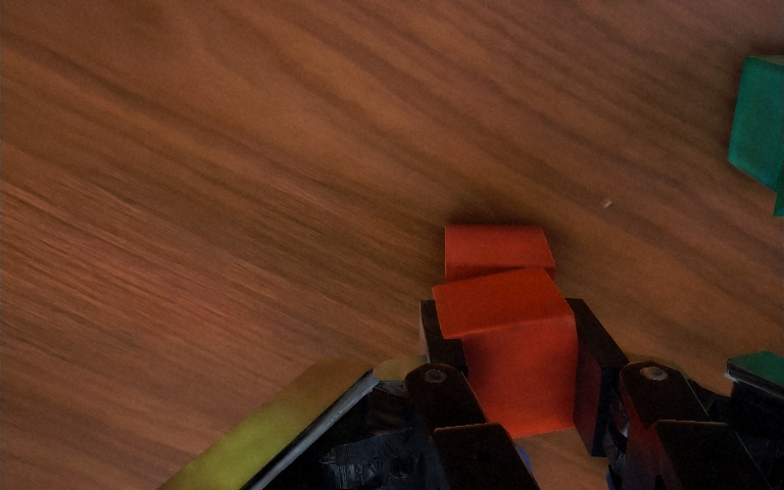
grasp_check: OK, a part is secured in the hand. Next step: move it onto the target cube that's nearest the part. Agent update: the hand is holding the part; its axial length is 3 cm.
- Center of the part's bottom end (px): (493, 323)
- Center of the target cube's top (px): (498, 315)
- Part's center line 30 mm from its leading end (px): (516, 380)
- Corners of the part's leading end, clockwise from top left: (430, 285), (541, 264), (554, 361), (449, 380)
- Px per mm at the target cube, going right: 3.8
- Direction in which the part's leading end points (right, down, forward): [-0.02, -0.31, 0.95]
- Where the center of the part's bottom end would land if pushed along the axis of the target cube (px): (493, 318)
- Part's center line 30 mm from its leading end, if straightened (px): (502, 389)
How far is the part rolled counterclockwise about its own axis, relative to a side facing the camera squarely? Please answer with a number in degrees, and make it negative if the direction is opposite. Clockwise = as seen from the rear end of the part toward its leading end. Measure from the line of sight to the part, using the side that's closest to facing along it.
-11
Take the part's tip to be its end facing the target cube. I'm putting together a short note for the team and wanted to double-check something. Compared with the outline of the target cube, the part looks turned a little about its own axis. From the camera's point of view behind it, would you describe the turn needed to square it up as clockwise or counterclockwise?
Clockwise
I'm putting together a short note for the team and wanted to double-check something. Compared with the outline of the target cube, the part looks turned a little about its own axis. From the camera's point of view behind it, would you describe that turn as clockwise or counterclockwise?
Counterclockwise
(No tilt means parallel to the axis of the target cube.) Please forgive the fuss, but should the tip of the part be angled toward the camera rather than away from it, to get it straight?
Yes
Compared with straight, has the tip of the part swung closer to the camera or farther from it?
farther
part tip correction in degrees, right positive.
7
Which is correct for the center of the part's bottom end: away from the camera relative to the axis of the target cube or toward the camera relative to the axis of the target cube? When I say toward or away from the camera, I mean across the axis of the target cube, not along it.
Away
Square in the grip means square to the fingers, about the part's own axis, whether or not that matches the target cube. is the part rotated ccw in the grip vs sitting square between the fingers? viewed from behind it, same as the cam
yes
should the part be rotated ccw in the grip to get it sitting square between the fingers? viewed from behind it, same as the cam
no
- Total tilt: 7°
